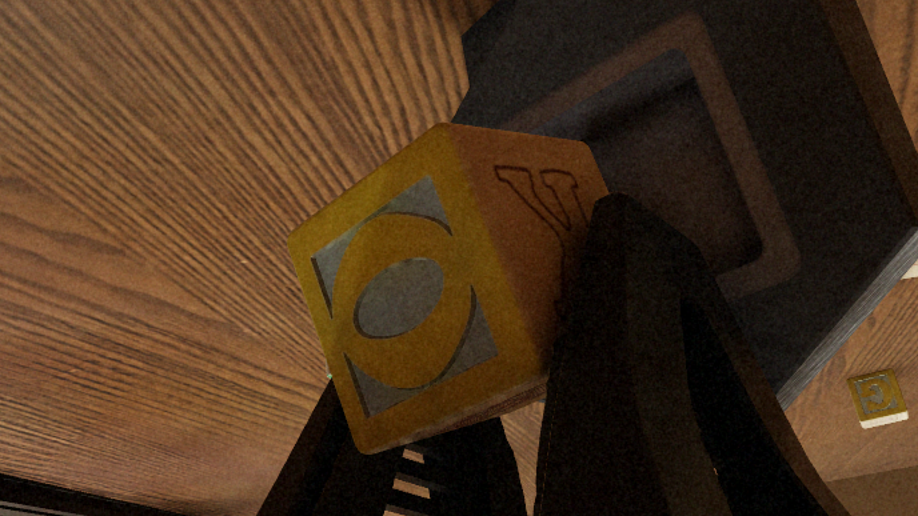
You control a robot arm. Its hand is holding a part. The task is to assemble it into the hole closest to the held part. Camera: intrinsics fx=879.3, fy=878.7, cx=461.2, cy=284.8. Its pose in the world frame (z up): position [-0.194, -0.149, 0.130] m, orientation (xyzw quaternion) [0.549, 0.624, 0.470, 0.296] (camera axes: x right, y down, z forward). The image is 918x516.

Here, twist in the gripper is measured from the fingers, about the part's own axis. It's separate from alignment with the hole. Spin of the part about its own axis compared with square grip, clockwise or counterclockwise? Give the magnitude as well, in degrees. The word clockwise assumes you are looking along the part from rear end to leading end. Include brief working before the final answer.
Across its leading end, its midline runs from (504, 187) to (583, 381)
Square in the fingers, that would run from (507, 185) to (579, 383)
So it's rolled about 2° counterclockwise
Answer: Counterclockwise, 2°
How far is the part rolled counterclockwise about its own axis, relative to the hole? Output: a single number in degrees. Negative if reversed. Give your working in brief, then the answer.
Across its leading end, its midline runs from (504, 187) to (583, 381)
Matched to the hole, that would run from (508, 185) to (578, 383)
So it's rolled about 3° counterclockwise
Answer: 3
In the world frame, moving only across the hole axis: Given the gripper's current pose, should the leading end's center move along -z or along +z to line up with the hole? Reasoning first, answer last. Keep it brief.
Move toward the bottom of the picture ≈ -12.8 mm, along [0.45, 0.00, 0.89]
Move to the far side ≈ 0.5 mm, along [0.71, -0.61, -0.36]
z: -12.8 × 0.89 + 0.5 × -0.36 = -11.6 mm
Answer: -z
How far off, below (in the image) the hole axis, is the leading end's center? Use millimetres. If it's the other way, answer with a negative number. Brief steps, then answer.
Leading end at (542, 282), hole at (624, 195)
Gap along the axis ≈ 26.6 mm
Pushed straight in, it lands at (628, 273)
Its miss has a component of 77.7 px toward the bottom of the picture
Scale that way ≈ 6.09 px/mm
Offset = 77.7 / 6.09 = 12.8 mm
Answer: 12.8
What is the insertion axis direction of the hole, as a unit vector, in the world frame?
[0.54, 0.79, -0.27]
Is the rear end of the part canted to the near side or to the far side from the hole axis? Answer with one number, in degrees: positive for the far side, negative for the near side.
1
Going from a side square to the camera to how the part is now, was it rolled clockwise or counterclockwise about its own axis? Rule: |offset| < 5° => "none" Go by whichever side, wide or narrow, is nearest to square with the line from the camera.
Counterclockwise
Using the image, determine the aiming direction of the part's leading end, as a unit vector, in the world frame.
[0.54, 0.80, -0.26]
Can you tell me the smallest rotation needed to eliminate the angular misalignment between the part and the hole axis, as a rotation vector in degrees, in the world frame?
[0, 0, -1]
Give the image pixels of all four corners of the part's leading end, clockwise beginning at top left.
(433, 233), (586, 135), (675, 341), (503, 416)
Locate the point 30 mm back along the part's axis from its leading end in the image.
(399, 296)
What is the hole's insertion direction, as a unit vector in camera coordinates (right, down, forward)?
[0.61, -0.06, 0.79]
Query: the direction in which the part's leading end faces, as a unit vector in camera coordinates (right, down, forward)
[0.62, -0.06, 0.79]
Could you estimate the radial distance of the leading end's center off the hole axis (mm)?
12.8 mm
